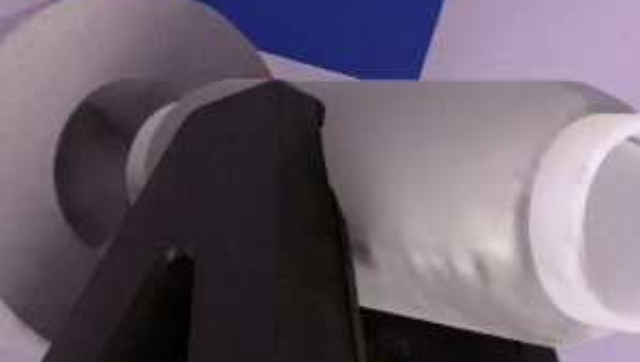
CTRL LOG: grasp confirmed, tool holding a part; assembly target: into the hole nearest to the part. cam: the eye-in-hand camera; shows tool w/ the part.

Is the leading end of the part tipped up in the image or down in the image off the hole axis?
Up

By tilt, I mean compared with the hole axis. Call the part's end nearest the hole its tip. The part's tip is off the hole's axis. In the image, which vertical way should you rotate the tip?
Down

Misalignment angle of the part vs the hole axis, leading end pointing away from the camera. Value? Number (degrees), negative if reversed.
-2
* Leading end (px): (188, 171)
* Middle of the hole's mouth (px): (140, 170)
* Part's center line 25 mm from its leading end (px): (339, 188)
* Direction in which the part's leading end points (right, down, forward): [-0.59, 0.03, 0.81]
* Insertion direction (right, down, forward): [-0.55, 0.13, 0.82]
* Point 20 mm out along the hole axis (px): (235, 163)
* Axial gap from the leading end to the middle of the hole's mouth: 11 mm
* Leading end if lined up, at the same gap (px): (191, 166)
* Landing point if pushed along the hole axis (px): (137, 175)
